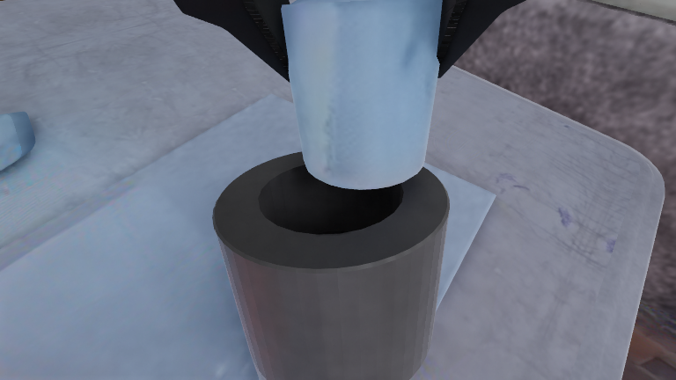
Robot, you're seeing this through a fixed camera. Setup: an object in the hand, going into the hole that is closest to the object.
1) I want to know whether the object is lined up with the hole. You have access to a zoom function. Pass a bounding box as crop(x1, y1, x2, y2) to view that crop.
crop(200, 0, 540, 340)
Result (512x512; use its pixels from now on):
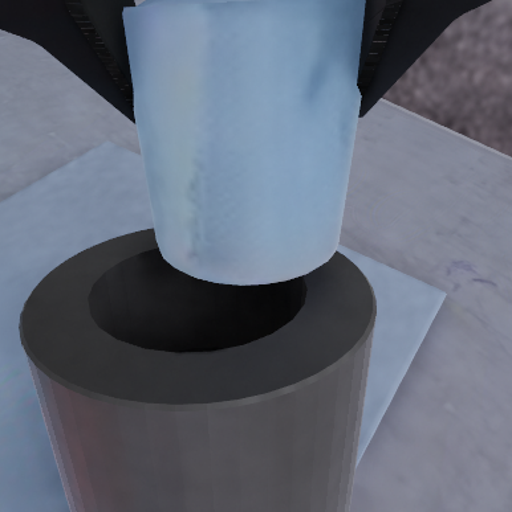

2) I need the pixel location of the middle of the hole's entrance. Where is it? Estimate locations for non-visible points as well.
x=197, y=286

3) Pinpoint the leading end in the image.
x=247, y=245

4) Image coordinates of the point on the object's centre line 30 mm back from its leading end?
x=245, y=75

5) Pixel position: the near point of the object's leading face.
x=253, y=289

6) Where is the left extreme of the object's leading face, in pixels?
x=159, y=249

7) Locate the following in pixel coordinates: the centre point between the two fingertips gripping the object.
x=247, y=111

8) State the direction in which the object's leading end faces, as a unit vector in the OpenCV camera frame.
[0.05, 0.87, 0.49]

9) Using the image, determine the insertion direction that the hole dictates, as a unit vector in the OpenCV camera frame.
[0.05, 0.87, 0.49]

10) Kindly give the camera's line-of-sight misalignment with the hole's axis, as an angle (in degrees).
60°

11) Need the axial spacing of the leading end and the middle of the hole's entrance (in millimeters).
3.7 mm

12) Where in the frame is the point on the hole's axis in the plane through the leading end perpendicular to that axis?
x=195, y=268

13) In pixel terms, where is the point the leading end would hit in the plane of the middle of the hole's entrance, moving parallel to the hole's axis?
x=247, y=262

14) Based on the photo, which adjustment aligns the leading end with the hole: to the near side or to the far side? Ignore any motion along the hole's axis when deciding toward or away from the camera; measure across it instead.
Near side

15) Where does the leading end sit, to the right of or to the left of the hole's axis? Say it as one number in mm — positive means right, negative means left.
9.5

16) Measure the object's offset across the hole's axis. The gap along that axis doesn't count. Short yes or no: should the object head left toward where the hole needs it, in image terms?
Yes

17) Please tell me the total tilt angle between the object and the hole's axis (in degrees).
0°
